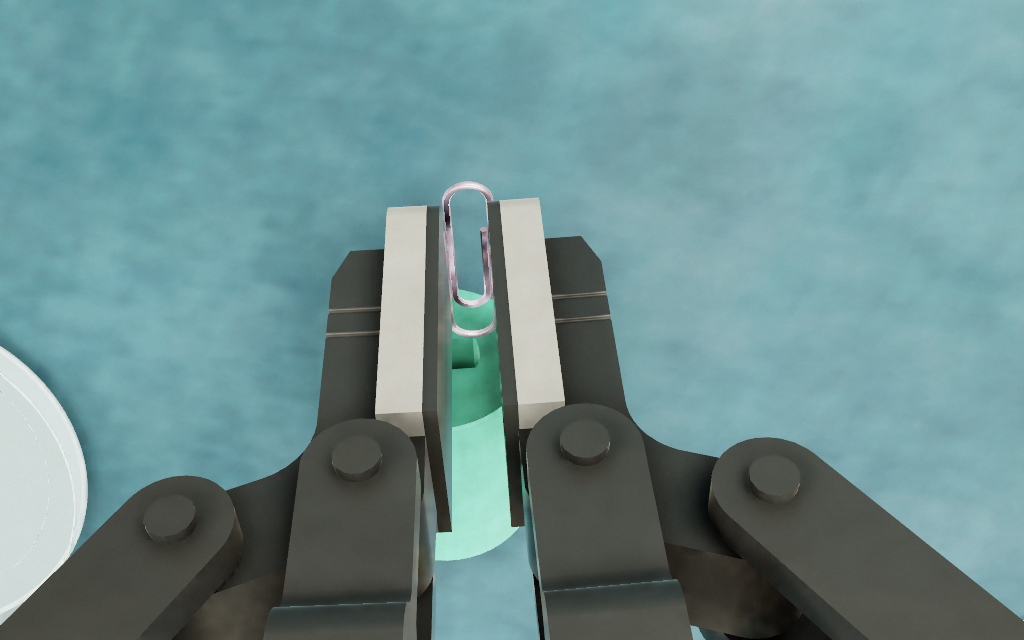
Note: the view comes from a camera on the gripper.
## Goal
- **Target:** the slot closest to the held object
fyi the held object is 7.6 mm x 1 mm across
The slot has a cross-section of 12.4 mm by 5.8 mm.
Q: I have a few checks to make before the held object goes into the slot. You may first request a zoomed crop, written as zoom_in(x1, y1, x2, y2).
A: zoom_in(380, 210, 640, 470)
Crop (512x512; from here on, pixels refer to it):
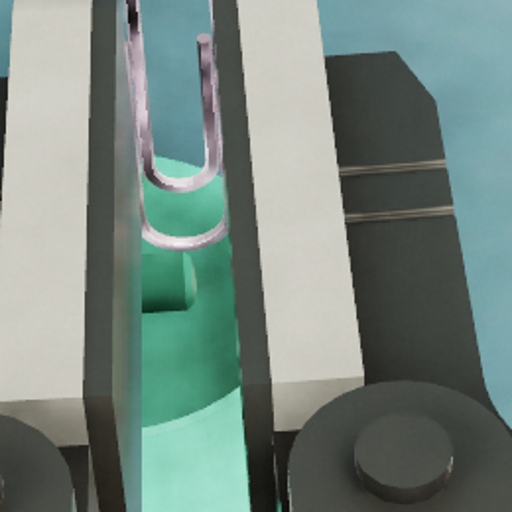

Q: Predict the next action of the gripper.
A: Shift the held object 5.8 mm to the left and 1.7 mm toward the viewer. Then push it straight in.

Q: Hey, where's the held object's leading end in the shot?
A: [187, 248]

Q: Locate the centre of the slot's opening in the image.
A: [110, 285]

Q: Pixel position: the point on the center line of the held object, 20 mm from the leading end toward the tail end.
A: [170, 47]

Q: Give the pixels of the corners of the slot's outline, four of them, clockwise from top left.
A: [25, 262], [193, 250], [198, 309], [26, 322]

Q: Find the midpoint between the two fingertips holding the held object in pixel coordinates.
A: [175, 160]

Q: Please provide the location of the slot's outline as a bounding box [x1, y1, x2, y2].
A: [25, 250, 198, 322]

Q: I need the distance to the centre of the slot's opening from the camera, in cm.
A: 17.6 cm

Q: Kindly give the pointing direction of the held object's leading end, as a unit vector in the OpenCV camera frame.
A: [0.04, 0.68, 0.73]

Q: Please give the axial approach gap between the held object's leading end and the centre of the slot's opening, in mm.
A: 1.4 mm

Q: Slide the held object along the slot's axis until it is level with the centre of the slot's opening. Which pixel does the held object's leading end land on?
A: [188, 261]

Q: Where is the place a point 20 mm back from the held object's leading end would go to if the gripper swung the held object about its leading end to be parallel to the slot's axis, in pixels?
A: [175, 47]
